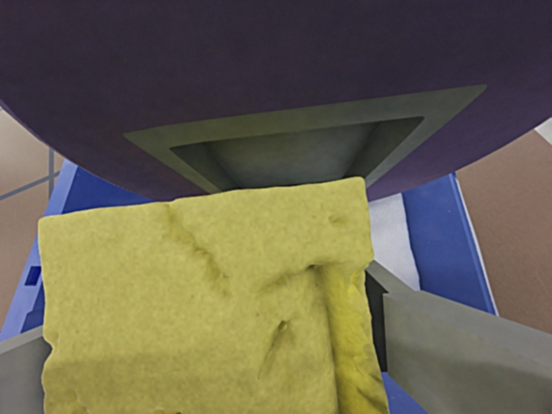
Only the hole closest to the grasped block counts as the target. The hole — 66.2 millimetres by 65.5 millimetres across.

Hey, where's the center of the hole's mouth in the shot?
(290, 183)
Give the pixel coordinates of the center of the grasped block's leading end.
(239, 204)
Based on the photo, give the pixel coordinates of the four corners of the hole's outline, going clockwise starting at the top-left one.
(165, 146), (431, 113), (344, 199), (242, 207)
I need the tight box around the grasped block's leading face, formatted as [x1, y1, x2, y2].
[29, 169, 367, 214]
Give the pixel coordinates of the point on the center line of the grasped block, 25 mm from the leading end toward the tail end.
(247, 275)
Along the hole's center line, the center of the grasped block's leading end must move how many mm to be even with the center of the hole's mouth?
11.7 mm
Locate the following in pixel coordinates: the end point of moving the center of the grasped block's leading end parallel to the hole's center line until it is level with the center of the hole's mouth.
(239, 174)
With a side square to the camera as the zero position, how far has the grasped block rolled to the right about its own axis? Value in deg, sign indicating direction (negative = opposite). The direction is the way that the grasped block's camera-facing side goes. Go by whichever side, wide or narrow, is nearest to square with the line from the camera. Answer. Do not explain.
-16
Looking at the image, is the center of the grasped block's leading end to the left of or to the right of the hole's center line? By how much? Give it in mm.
20.8 mm left
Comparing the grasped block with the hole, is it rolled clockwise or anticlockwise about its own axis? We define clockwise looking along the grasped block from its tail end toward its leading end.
Clockwise
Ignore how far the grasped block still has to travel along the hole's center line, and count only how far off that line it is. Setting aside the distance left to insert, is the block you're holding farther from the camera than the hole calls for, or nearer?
Nearer
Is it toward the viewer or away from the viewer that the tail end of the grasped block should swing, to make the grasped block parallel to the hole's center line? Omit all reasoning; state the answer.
Toward
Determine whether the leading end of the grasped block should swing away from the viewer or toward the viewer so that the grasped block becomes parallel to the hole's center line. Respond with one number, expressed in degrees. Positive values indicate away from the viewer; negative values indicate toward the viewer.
12
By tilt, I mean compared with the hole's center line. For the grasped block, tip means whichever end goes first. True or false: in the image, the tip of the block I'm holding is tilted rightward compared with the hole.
False
